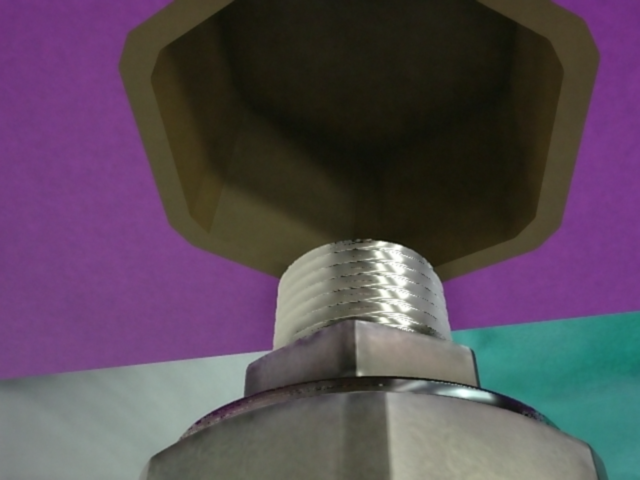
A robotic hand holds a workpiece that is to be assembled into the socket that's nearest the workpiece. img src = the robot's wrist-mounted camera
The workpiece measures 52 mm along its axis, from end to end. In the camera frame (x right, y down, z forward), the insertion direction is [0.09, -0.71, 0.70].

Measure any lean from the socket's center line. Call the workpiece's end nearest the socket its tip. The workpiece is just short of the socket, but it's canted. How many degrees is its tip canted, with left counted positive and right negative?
+5°
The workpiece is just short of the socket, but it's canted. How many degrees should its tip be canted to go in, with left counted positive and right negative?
-5°
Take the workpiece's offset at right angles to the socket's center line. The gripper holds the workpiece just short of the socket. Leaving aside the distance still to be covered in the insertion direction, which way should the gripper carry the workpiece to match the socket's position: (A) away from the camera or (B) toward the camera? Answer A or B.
B
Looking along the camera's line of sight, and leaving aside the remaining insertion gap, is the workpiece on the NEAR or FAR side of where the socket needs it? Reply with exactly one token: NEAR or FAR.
FAR
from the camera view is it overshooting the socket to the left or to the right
to the right
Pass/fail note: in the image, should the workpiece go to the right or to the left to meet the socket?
To the left
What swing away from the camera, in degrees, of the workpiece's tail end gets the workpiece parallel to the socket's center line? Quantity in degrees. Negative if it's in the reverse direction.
-2
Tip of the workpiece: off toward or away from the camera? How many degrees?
Toward, 2°
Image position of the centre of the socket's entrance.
(353, 152)
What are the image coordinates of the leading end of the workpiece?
(359, 290)
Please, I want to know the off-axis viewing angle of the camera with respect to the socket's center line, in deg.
38
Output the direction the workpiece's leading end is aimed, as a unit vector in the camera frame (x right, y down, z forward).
[0.00, -0.74, 0.67]
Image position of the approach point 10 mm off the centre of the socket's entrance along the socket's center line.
(348, 212)
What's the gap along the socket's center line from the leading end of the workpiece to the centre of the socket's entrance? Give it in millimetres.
7 mm
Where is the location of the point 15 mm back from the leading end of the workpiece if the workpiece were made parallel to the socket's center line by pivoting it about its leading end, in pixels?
(352, 397)
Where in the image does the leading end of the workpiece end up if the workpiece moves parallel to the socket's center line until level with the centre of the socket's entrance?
(362, 250)
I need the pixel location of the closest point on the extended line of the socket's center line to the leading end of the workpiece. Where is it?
(350, 192)
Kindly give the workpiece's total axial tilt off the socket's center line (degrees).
6
